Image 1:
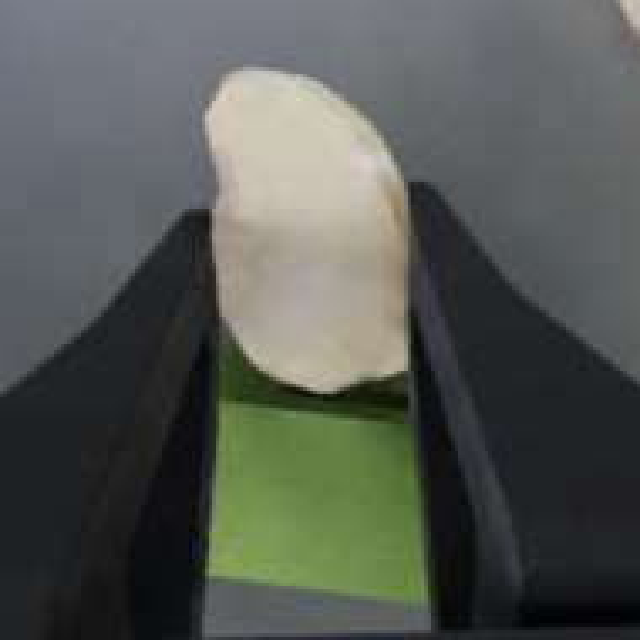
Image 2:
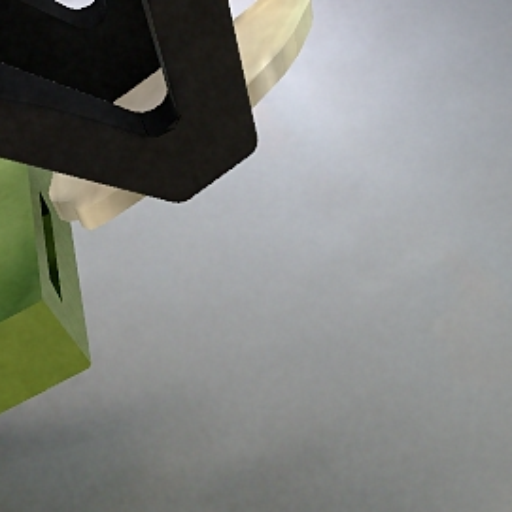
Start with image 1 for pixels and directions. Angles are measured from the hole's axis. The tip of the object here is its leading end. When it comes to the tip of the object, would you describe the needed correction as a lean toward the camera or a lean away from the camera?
Toward

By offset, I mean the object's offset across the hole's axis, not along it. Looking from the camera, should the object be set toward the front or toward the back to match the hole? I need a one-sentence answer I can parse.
It should be set toward the back.

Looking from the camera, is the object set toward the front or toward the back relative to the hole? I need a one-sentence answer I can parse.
It is set toward the front.

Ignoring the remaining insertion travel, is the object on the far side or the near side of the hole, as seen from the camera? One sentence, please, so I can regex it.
It is on the near side.

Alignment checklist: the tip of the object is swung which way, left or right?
right

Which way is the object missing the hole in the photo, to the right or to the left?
It's missing it to the left.

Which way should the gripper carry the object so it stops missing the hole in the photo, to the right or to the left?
It should carry it to the right.

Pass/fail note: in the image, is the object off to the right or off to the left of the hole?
Off to the left
